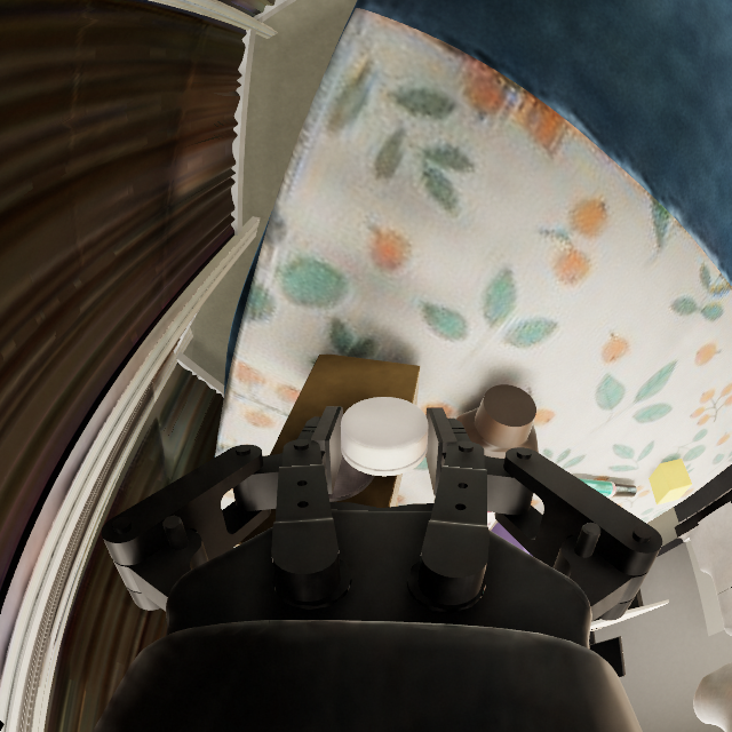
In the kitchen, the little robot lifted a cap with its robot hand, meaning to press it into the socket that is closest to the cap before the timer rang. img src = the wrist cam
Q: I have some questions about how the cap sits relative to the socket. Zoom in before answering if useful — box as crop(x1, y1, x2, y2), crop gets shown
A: crop(280, 290, 570, 580)
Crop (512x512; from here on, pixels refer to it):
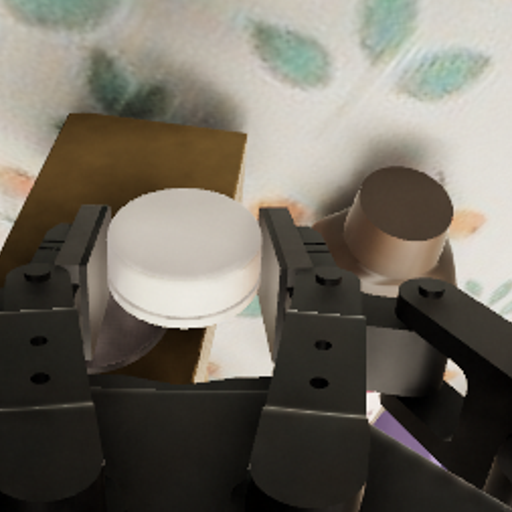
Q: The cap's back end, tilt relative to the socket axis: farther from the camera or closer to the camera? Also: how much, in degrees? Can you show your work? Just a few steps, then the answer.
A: Leading end at (184, 274)
10 mm back along its center line: (184, 242)
If it were straight, that would be at (183, 250)
The difference has a component of 7.8 px farther from the camera
At about 3.38 px/mm, that's 7.8 / 3.38 = 2.3 mm
Its back end leans asin(2.3 / 10) = 13° that way, so its leading end points closer to the camera
Answer: farther, 13°
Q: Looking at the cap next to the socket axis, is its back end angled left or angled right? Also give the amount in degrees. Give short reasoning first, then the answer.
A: Leading end at (184, 274)
10 mm back along its center line: (184, 242)
If it were straight, that would be at (183, 250)
The difference has a component of 2.0 px right
At about 4.25 px/mm, that's 2.0 / 4.25 = 0.5 mm
Its back end leans asin(0.5 / 10) = 3° that way, so its leading end points left
Answer: right, 3°
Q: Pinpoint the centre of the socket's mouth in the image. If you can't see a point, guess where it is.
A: (91, 299)
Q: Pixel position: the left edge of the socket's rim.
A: (15, 306)
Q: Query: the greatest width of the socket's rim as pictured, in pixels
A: 154 px
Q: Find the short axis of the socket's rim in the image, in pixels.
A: 127 px
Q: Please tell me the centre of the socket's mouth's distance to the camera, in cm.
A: 16.8 cm
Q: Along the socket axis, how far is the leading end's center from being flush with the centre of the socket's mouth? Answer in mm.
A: 9.4 mm
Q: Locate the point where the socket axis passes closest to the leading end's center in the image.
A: (86, 278)
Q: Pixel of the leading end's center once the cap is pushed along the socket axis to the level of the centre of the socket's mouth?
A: (184, 295)
